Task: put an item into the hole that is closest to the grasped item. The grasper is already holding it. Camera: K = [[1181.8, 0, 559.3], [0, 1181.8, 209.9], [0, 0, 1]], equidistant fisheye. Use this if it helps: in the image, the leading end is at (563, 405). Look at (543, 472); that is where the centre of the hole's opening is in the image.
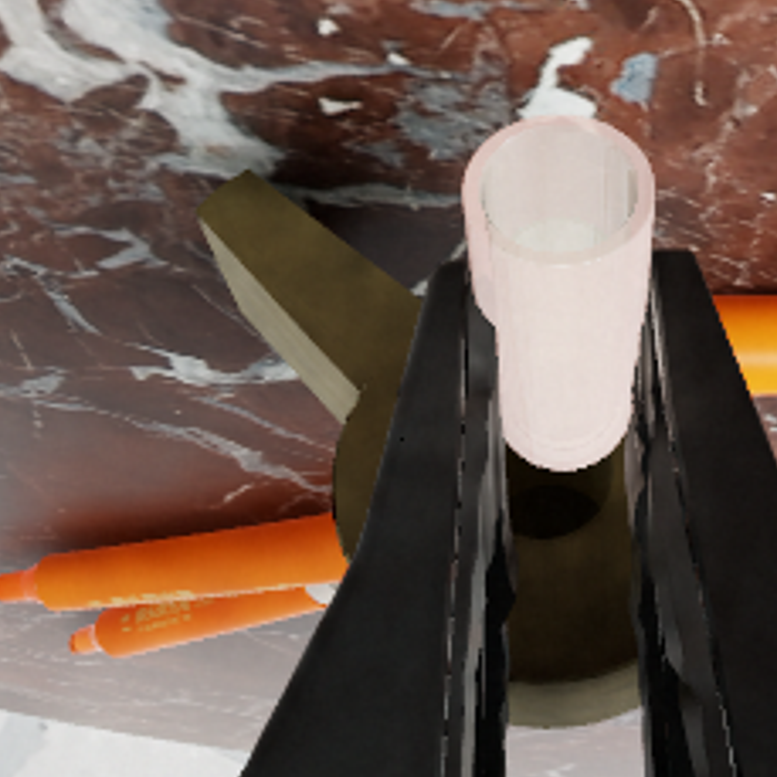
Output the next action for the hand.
Shift the item 2.5 mm to the left and 1.5 mm nearer to the camera. Then guide it straight in.
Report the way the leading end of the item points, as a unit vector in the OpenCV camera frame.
[0.01, 0.59, 0.81]
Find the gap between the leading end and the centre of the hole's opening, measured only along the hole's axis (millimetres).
13.3 mm
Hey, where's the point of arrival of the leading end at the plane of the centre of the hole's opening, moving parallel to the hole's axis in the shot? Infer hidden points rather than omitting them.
(565, 458)
